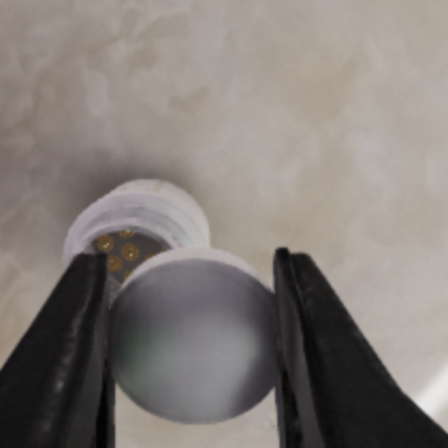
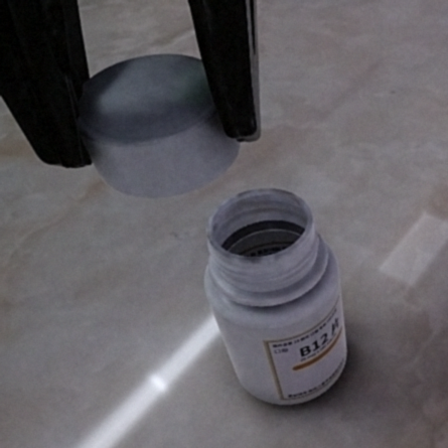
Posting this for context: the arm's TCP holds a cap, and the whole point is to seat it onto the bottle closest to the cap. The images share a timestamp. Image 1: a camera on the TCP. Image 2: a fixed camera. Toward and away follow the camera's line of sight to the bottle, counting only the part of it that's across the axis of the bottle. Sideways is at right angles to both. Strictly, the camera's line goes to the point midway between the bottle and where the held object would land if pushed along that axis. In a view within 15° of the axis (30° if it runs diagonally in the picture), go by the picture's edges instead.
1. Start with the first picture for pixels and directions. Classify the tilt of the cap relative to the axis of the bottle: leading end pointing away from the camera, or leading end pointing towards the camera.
away

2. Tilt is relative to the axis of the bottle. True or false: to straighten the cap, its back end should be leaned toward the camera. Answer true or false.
false

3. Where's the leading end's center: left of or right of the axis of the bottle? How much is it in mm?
14.5 mm right

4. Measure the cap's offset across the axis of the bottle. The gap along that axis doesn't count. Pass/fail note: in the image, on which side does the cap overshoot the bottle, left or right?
Right
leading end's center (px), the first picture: (195, 325)
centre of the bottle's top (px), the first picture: (126, 281)
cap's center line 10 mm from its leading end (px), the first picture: (195, 341)
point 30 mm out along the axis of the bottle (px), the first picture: (103, 325)
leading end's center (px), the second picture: (170, 149)
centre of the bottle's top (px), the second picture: (259, 221)
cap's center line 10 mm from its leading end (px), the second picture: (153, 107)
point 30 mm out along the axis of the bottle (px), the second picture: (232, 106)
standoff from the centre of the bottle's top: 20.7 mm
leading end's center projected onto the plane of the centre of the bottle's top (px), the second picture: (196, 223)
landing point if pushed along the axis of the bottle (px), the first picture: (197, 295)
